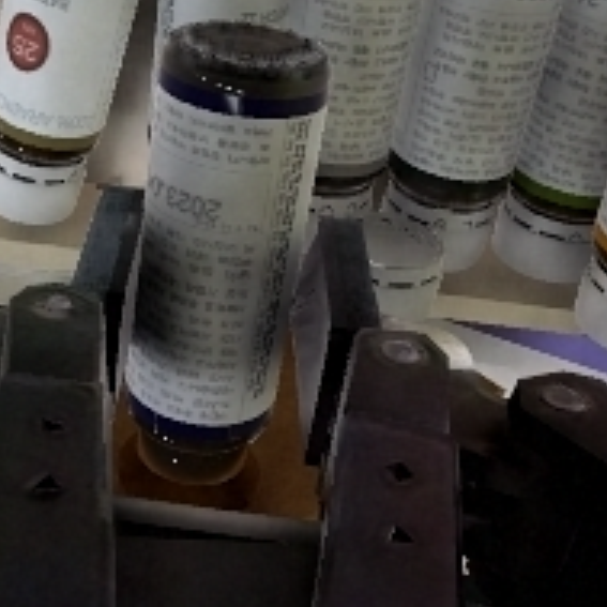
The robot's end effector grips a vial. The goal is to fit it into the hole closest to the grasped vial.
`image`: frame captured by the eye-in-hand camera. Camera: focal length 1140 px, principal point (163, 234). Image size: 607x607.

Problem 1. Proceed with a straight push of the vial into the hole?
Not yet. Tilt the vial's back end 5.0° to the near side, pivoting on its leading end. Shift the vial 3.7 mm to the far side. Then guide it straight in.
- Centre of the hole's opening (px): (189, 468)
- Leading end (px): (191, 449)
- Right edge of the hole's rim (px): (260, 480)
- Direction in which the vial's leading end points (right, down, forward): [-0.10, 0.89, 0.45]
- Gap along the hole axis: 7.9 mm
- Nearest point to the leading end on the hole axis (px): (194, 434)
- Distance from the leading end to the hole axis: 3.7 mm
